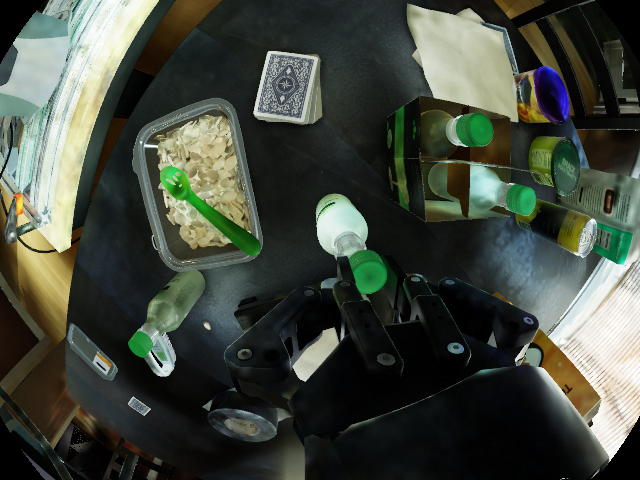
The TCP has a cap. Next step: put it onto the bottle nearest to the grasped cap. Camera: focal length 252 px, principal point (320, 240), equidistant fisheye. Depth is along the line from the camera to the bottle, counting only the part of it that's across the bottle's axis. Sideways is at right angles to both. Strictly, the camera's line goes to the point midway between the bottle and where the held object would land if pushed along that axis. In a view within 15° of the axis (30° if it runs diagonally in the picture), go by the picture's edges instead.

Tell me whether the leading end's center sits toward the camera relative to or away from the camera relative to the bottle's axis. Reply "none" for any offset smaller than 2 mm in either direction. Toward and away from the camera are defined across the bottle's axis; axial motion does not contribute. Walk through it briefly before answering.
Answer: Leading end at (363, 265), bottle at (353, 260)
Gap along the axis ≈ 4.1 mm
Pushed straight on, it lands at (362, 263)
Its miss has a component of 6.6 px away from the camera
Scale that way ≈ 1.28 px/mm
Offset = 6.6 / 1.28 = 5.2 mm
So: Away
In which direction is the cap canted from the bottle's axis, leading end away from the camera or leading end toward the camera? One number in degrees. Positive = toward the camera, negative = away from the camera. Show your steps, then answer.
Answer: Leading end at (363, 265)
10 mm back along its center line: (366, 272)
If it were straight, that would be at (366, 272)
The difference has a component of 0.2 px away from the camera
At about 1.34 px/mm, that's 0.2 / 1.34 = 0.1 mm
Its back end leans asin(0.1 / 10) = 1° that way, so its leading end points toward the camera
So: 1
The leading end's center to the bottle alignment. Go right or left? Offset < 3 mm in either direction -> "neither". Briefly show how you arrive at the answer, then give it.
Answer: Leading end at (363, 265), bottle at (353, 260)
Gap along the axis ≈ 4.1 mm
Pushed straight on, it lands at (362, 263)
Its miss has a component of 7.0 px right
Scale that way ≈ 1.43 px/mm
Offset = 7.0 / 1.43 = 4.9 mm
So: Left
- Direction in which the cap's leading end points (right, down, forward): [-0.04, -0.33, 0.94]
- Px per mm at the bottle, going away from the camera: 1.3
